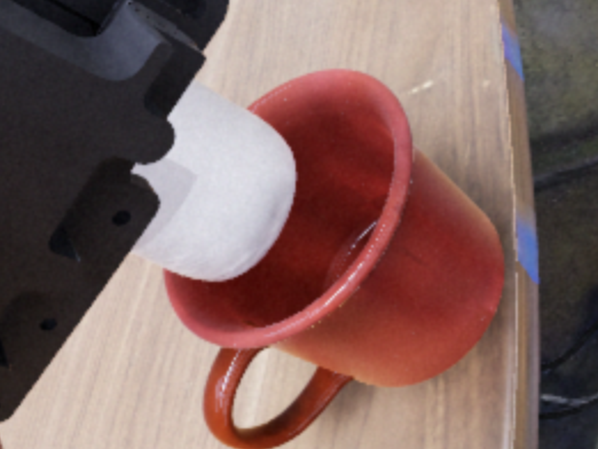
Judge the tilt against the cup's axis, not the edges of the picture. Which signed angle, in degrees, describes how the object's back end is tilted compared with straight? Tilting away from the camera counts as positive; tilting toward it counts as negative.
+6°
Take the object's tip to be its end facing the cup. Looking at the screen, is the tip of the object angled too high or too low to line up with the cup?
Too high
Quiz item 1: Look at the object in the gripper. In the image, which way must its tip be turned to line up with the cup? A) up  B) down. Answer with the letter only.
B
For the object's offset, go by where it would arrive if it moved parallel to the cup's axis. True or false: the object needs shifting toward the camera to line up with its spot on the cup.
False
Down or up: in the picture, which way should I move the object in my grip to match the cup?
up
